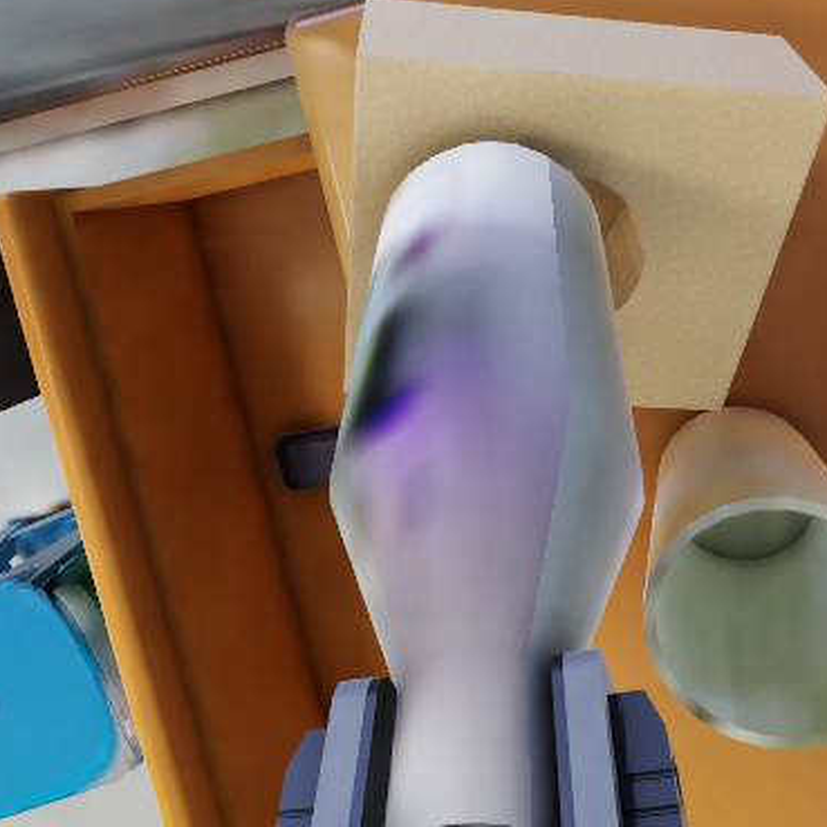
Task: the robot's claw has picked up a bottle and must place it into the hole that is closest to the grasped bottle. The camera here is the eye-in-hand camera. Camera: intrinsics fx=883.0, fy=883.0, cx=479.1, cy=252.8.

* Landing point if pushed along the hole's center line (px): (489, 215)
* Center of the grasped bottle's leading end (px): (491, 226)
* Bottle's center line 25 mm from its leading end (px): (490, 281)
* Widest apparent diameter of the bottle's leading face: 194 px
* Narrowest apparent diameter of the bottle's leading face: 163 px
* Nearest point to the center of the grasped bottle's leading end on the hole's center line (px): (541, 273)
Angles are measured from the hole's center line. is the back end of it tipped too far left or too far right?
left
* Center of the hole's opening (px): (539, 263)
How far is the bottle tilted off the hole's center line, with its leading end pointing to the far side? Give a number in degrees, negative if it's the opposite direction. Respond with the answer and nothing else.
1
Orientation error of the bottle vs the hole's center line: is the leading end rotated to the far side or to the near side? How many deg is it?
1° to the far side
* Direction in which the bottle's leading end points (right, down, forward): [0.02, -0.57, 0.82]
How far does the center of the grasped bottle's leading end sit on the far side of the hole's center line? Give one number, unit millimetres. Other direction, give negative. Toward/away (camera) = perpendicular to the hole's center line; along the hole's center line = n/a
-17.9
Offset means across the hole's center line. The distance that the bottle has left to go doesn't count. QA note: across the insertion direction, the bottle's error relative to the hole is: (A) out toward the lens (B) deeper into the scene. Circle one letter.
A
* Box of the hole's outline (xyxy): [432, 168, 645, 344]
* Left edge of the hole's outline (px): (433, 278)
